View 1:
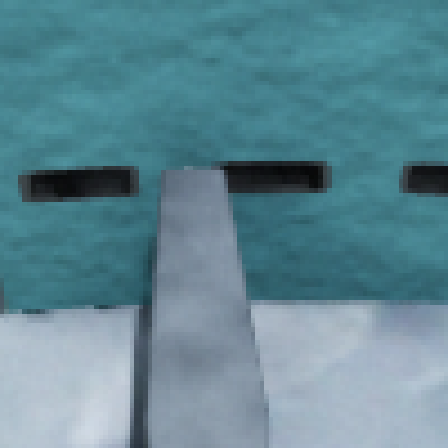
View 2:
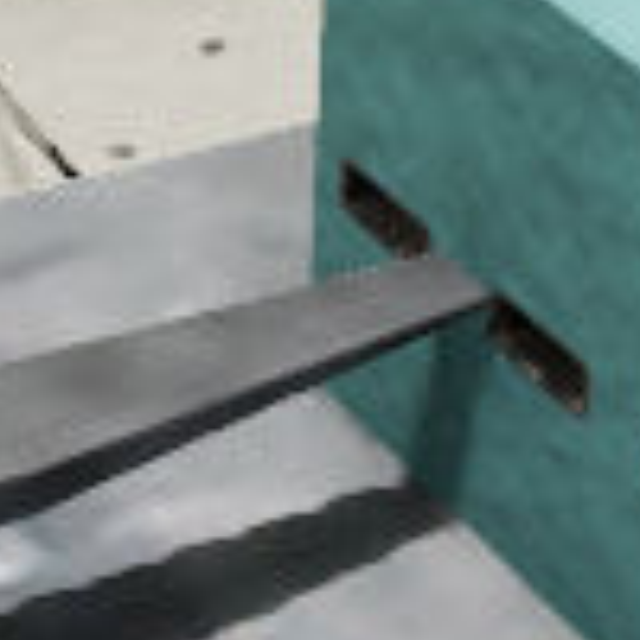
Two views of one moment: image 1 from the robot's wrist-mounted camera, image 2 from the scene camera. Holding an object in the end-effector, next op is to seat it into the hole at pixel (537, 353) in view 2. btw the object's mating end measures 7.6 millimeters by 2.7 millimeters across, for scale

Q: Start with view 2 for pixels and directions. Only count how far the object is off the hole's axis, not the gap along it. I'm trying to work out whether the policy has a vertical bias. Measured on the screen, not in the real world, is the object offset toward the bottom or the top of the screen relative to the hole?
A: Top
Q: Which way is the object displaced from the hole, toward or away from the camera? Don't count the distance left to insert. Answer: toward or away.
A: away
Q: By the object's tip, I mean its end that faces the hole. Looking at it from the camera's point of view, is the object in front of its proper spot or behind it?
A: behind
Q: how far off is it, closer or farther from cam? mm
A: farther, 3 mm
